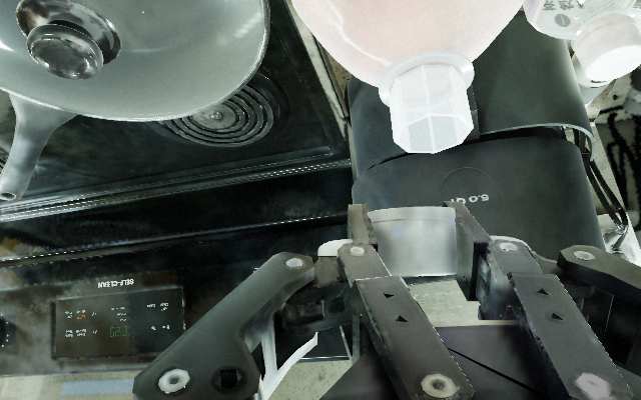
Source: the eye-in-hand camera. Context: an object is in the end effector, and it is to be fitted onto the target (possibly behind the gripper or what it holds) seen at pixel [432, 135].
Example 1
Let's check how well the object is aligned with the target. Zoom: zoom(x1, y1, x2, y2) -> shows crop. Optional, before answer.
zoom(290, 90, 570, 370)
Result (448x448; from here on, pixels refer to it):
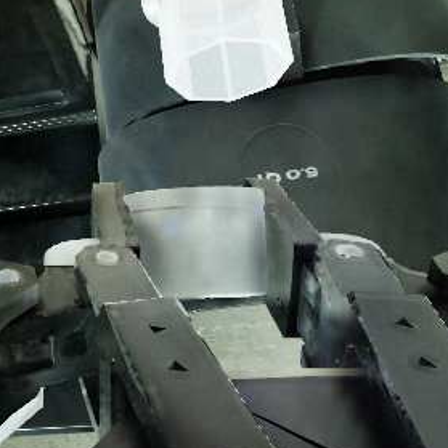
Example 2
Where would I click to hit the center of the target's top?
(227, 72)
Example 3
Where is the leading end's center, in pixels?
(190, 194)
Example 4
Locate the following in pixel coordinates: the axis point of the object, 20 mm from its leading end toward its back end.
(197, 281)
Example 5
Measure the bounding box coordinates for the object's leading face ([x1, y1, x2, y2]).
[121, 183, 263, 202]
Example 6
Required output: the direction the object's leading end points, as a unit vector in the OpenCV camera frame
[-0.03, -0.99, 0.16]
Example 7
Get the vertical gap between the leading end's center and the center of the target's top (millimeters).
20 mm
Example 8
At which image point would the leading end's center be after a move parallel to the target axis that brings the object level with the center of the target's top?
(181, 119)
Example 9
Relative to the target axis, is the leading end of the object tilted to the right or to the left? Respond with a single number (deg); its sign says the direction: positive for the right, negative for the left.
4
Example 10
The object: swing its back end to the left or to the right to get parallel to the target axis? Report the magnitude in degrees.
Right, 4°
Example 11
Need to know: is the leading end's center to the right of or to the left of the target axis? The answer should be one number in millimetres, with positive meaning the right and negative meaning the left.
-12
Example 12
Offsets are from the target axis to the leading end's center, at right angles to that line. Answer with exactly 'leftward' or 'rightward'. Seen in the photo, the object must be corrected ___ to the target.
rightward
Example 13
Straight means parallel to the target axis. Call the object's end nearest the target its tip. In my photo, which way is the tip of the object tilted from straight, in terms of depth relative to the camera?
Toward the camera
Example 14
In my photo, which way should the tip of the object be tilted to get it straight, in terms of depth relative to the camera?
Away from the camera
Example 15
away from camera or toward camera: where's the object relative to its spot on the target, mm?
away from camera, 18 mm
